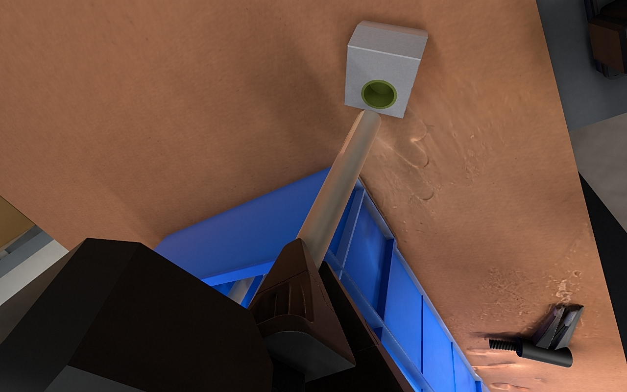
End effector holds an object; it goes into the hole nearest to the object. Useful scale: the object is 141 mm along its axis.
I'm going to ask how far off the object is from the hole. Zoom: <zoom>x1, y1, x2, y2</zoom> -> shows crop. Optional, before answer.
<zoom>260, 30, 440, 210</zoom>
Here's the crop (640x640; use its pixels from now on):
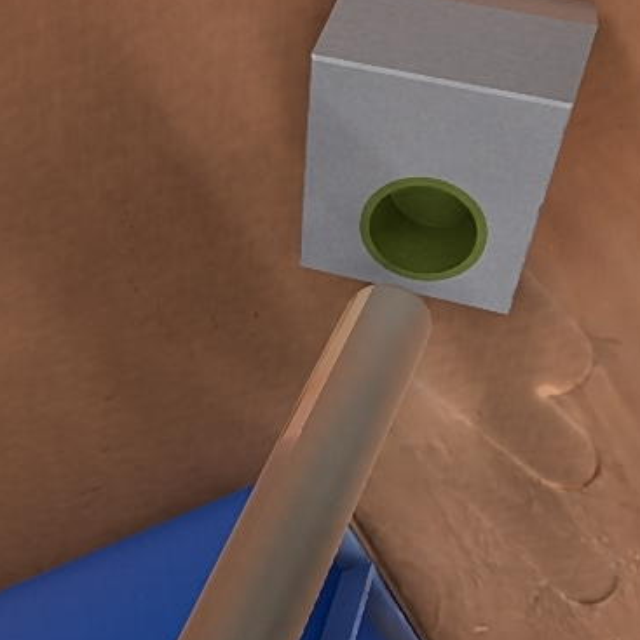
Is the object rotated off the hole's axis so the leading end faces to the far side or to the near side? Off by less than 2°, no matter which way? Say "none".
far side
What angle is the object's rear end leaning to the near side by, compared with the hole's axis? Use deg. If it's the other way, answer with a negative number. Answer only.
+5
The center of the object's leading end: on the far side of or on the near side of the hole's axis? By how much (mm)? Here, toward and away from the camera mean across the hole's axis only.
far side, 1.8 mm
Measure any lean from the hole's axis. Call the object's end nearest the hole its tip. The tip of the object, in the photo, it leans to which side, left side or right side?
right
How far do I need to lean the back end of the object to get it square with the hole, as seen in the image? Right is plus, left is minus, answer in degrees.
3°
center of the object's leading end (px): (390, 315)
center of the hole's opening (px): (422, 231)
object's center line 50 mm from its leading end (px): (309, 488)
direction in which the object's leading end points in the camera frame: [0.39, -0.77, 0.50]
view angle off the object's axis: 42°
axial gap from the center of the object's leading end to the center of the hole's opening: 23.4 mm
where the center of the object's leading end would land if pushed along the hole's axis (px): (419, 237)
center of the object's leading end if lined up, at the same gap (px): (392, 309)
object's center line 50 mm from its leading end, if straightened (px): (318, 507)
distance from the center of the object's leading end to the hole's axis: 1.8 mm
